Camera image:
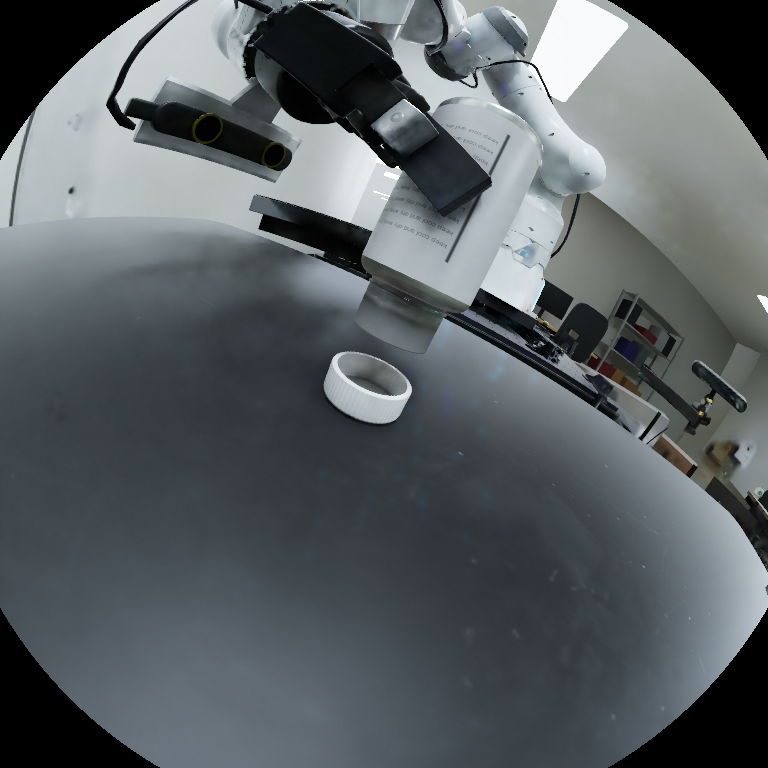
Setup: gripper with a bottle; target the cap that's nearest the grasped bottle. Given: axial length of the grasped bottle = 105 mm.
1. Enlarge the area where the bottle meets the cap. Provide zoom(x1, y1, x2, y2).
zoom(290, 10, 670, 390)
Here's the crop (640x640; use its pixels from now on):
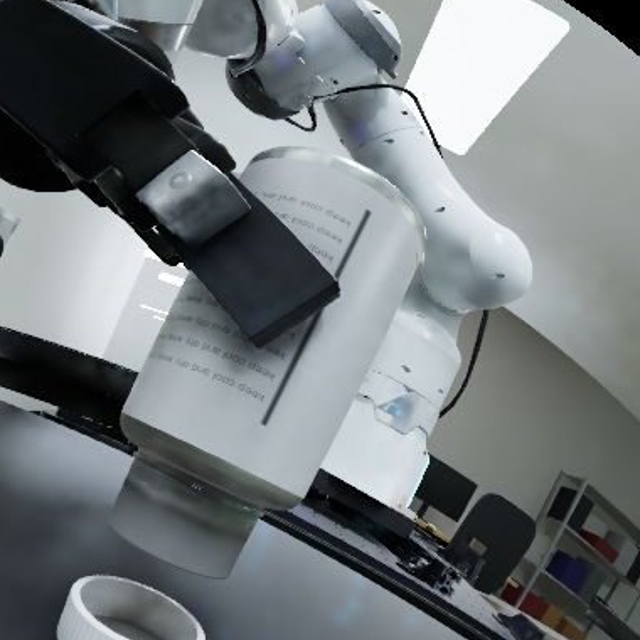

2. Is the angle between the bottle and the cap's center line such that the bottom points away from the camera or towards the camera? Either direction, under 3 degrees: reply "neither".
Towards

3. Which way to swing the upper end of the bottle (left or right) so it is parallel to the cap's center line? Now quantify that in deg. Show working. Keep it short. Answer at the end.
Bottom at (169, 545)
50 mm back along its center line: (253, 371)
If it were straight, that would be at (250, 368)
The difference has a component of 4.4 px right
At about 4.11 px/mm, that's 4.4 / 4.11 = 1.1 mm
Its upper end leans asin(1.1 / 50) = 1° that way, so its bottom points left
Answer: 1 degree left

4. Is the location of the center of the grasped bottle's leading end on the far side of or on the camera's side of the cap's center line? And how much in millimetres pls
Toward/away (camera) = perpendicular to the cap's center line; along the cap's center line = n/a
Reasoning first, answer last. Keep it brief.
Bottom at (169, 545), cap at (139, 611)
Gap along the axis ≈ 20.4 mm
Pushed straight in, it lands at (139, 610)
Its miss has a component of 1.0 px away from the camera
Scale that way ≈ 1.52 px/mm
Offset = 1.0 / 1.52 = 0.7 mm
Answer: 0.7 mm to the far side

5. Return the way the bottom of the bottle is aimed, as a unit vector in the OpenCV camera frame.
[-0.41, 0.83, 0.37]
